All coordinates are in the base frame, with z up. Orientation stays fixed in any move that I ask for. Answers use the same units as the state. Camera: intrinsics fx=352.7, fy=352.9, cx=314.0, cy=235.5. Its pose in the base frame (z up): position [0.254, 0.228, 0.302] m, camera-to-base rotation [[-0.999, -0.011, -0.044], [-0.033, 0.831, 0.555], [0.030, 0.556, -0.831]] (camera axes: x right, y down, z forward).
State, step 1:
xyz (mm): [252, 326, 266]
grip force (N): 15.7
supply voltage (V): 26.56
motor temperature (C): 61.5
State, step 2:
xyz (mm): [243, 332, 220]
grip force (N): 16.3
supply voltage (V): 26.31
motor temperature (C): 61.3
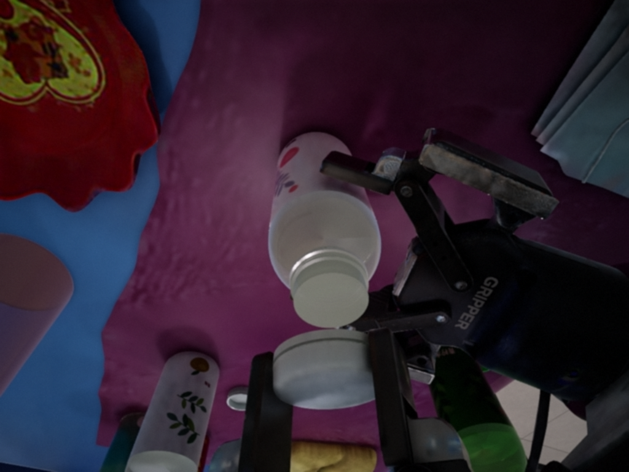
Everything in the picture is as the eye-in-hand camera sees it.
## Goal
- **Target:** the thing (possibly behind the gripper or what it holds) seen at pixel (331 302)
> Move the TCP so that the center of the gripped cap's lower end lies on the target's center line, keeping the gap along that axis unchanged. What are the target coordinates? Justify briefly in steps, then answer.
Now at [243, 332, 220]
Move by [-4, 12, 0]
x: 243 - 4 = 239
y: 332 + 12 = 344
z: 220 + 0 = 220
Answer: [239, 344, 220]
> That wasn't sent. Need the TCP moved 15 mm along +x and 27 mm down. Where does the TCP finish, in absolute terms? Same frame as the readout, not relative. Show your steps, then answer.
Now at [243, 332, 220]
Move by [15, 0, -27]
x: 243 + 15 = 258
y: 332 + 0 = 332
z: 220 - 27 = 193
Answer: [258, 332, 193]
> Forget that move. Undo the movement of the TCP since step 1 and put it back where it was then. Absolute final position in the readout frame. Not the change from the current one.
[252, 326, 266]
